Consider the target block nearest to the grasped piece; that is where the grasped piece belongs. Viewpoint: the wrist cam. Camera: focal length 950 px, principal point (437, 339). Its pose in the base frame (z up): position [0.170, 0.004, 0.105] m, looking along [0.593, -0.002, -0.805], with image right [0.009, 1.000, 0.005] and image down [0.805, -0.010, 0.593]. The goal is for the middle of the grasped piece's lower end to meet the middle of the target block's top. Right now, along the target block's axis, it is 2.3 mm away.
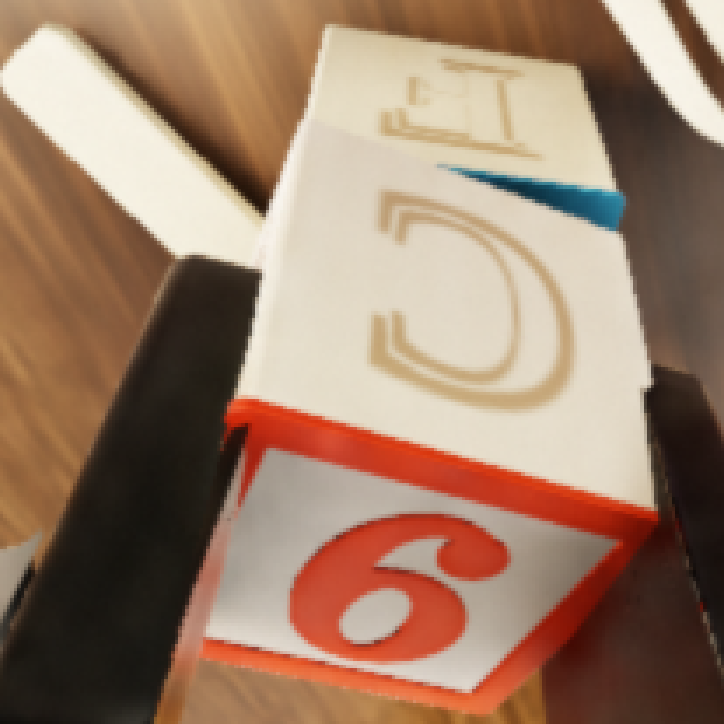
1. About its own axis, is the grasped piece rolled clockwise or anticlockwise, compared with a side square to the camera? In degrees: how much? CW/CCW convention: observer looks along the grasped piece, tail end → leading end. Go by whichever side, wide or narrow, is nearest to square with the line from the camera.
17° clockwise

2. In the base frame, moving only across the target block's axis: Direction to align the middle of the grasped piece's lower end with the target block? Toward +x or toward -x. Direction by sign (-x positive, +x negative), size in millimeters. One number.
-2.3

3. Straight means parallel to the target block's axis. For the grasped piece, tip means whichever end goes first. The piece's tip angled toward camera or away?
toward

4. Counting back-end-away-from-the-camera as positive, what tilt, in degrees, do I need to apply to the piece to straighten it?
-7 degrees

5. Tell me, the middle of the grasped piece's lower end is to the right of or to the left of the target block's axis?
Left

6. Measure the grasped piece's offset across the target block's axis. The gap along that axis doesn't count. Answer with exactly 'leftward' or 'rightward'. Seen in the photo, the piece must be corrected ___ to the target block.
rightward

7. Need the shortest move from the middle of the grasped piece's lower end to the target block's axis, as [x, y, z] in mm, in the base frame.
[2.3, 2.7, 0.0]

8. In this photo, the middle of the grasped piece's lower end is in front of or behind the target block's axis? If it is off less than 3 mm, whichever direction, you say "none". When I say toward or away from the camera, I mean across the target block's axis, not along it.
none

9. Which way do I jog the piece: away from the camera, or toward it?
away

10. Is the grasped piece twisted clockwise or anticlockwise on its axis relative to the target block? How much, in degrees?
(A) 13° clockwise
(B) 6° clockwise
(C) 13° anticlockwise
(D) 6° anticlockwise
A

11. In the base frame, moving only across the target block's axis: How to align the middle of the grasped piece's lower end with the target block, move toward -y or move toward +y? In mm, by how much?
2.7 mm +y

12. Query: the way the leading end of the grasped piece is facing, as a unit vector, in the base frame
[-0.12, 0.05, -0.99]

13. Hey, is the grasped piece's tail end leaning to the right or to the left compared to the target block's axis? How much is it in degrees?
2° left

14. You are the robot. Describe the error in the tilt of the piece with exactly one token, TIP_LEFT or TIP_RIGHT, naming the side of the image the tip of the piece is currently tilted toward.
TIP_RIGHT

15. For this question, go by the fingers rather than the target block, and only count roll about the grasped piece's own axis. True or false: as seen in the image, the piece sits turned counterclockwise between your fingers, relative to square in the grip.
False

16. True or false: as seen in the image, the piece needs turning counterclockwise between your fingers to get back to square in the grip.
True

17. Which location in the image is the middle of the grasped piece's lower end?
(406, 299)

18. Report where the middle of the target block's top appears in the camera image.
(436, 305)

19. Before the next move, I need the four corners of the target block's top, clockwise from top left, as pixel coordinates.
(292, 145), (628, 197), (551, 434), (270, 398)

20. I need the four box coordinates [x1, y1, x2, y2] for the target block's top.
[270, 145, 628, 434]

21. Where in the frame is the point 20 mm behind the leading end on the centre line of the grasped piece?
(389, 471)

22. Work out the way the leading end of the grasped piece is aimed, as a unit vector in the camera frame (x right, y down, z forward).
[0.04, -0.69, 0.73]

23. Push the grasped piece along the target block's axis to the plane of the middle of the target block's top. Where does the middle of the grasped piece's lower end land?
(406, 285)
